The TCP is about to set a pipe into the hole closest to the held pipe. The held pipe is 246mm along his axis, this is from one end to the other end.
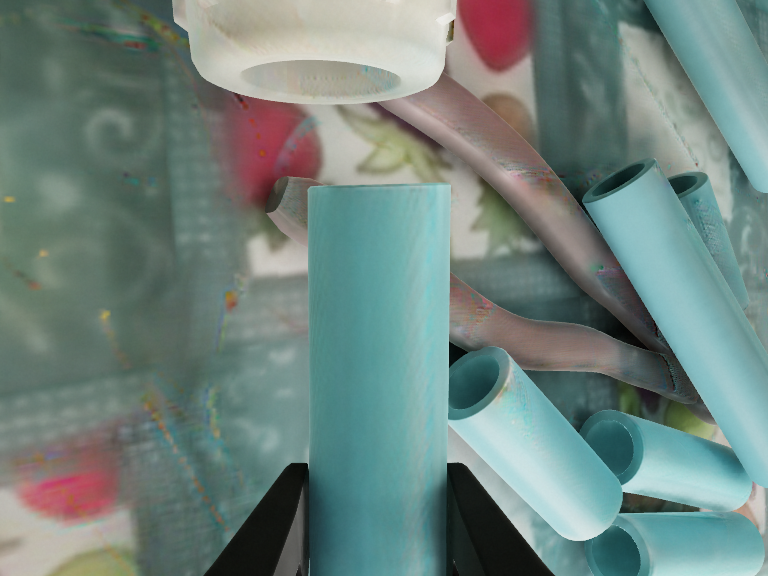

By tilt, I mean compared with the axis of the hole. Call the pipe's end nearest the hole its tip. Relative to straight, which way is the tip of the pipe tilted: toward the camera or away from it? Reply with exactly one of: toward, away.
toward

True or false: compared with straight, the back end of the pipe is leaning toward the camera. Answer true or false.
false

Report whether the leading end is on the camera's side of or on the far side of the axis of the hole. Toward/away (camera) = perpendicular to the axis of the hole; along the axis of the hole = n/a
far side

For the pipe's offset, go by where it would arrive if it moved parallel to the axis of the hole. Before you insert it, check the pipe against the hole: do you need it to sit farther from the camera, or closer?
Closer

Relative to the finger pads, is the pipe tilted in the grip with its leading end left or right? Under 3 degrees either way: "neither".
neither
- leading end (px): [379, 181]
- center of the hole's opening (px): [321, 81]
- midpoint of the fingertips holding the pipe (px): [376, 492]
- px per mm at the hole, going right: 7.0
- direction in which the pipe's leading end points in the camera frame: [0.01, -0.99, -0.11]

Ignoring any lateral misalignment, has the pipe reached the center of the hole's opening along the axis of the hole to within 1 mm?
no
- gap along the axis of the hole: 13.9 mm
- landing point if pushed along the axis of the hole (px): [379, 84]
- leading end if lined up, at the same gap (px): [321, 179]
